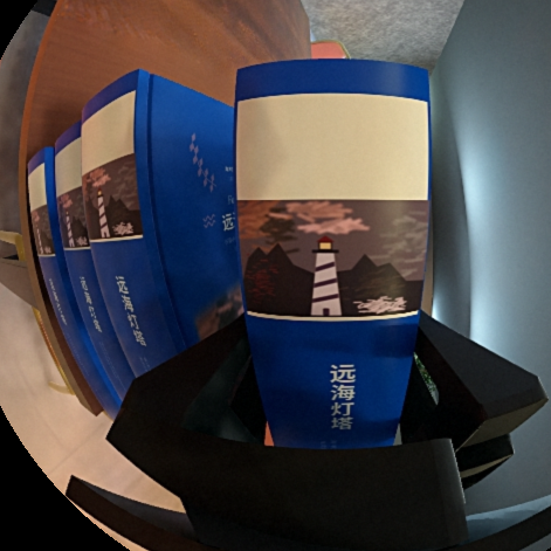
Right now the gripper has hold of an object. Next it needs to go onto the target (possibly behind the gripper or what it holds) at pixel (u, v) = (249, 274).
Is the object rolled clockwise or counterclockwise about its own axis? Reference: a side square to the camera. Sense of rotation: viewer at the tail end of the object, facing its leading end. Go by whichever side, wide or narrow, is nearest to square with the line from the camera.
counterclockwise
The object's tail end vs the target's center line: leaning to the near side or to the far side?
far side
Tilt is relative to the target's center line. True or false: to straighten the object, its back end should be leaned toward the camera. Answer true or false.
true
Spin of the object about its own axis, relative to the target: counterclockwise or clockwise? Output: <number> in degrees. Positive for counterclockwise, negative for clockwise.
1
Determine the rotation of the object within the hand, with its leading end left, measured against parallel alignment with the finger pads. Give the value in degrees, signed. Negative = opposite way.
90
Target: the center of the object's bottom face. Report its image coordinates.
(291, 311)
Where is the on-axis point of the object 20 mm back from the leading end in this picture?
(324, 311)
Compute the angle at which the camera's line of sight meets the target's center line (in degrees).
61°
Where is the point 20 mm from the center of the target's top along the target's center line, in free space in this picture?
(278, 274)
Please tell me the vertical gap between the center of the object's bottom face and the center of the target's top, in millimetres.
28.3 mm
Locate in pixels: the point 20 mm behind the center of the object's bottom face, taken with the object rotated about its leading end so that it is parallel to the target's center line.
(324, 311)
